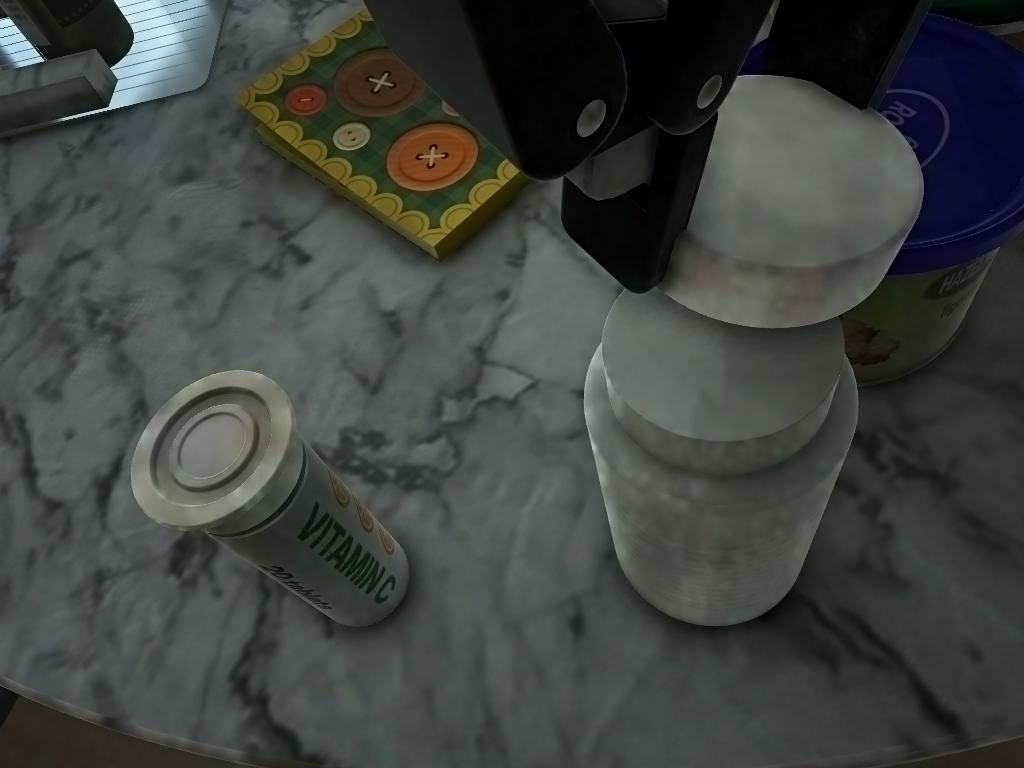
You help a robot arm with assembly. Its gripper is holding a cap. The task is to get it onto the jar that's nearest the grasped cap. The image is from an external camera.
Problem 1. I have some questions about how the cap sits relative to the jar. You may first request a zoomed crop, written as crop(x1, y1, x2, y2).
crop(484, 40, 1024, 580)
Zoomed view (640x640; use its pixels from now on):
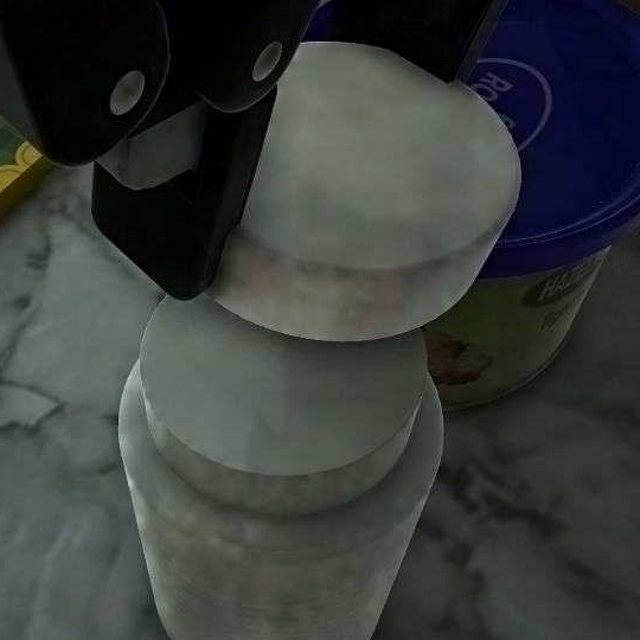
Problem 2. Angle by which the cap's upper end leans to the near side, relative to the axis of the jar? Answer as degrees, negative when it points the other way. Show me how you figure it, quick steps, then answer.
Bottom at [320, 216]
10 mm back along its center line: [337, 165]
If it were straight, that would be at [325, 166]
The difference has a component of 2.0 px to the far side
At about 5.08 px/mm, that's 2.0 / 5.08 = 0.4 mm
Its upper end leans asin(0.4 / 10) = 2° that way, so its bottom points to the near side
Answer: -2
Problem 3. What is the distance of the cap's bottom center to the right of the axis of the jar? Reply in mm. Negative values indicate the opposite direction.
4.3
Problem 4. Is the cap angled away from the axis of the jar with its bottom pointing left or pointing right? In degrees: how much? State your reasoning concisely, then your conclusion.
Bottom at [320, 216]
10 mm back along its center line: [337, 165]
If it were straight, that would be at [325, 166]
The difference has a component of 12.0 px right
At about 7.49 px/mm, that's 12.0 / 7.49 = 1.6 mm
Its upper end leans asin(1.6 / 10) = 9° that way, so its bottom points left
Answer: 9° left
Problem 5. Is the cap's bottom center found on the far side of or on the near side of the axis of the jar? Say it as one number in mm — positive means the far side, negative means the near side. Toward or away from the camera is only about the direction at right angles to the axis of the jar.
20.1
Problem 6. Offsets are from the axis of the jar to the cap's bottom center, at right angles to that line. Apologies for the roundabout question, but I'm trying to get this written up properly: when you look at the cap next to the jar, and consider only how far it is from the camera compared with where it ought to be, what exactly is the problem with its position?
It's too far from the camera
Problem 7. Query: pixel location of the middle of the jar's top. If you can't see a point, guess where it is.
[278, 353]
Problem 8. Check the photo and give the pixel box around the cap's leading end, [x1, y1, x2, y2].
[162, 113, 483, 342]
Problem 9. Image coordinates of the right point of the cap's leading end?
[486, 239]
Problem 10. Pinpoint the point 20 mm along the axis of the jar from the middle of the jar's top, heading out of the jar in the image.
[283, 262]
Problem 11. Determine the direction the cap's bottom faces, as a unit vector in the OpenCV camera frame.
[0.03, 0.54, 0.84]
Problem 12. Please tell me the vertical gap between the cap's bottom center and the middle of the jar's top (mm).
7.5
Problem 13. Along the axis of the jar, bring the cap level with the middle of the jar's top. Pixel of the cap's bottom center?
[316, 250]
